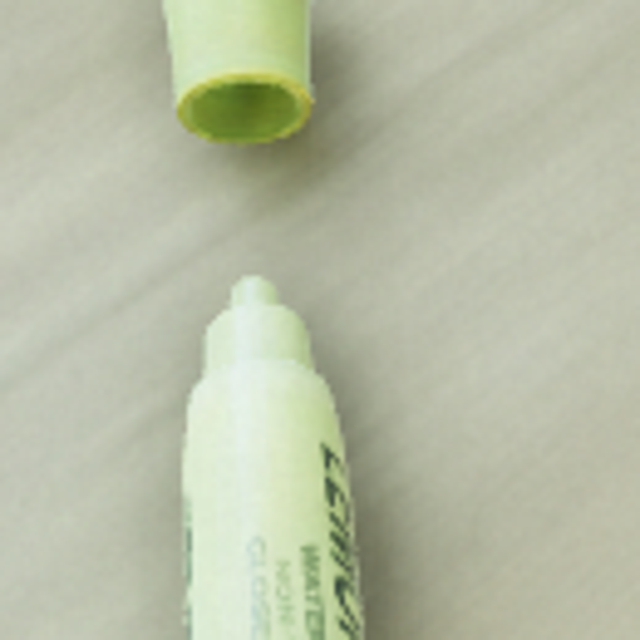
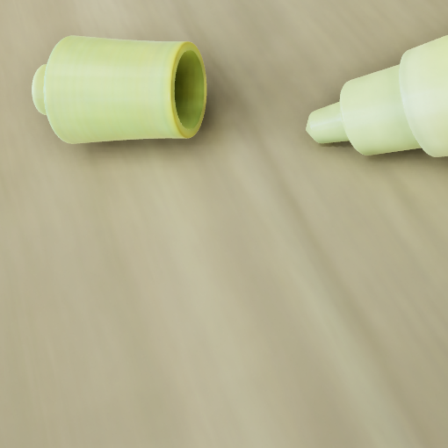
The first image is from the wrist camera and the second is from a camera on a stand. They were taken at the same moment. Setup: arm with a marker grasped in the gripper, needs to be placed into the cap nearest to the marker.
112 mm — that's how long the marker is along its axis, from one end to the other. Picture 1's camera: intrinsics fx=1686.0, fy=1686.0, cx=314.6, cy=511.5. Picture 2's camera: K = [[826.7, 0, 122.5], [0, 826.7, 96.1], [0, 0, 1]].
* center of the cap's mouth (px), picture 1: (244, 111)
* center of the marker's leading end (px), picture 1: (253, 280)
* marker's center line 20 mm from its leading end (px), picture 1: (261, 410)
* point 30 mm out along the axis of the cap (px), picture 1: (259, 350)
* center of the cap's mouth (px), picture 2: (189, 89)
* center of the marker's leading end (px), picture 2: (305, 130)
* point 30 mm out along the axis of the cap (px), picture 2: (381, 89)
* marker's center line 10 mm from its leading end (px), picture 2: (364, 116)
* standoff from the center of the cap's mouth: 17.4 mm
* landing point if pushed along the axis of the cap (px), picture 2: (202, 127)
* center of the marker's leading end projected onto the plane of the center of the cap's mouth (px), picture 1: (245, 149)
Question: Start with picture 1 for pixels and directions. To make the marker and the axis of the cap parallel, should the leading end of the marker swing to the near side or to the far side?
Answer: near side
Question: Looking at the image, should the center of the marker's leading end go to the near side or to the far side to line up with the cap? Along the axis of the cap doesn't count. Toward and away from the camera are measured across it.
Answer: near side
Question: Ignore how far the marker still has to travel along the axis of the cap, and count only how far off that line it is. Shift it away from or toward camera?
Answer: Toward
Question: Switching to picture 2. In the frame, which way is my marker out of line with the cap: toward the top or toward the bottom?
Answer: bottom
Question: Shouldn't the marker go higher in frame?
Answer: Yes
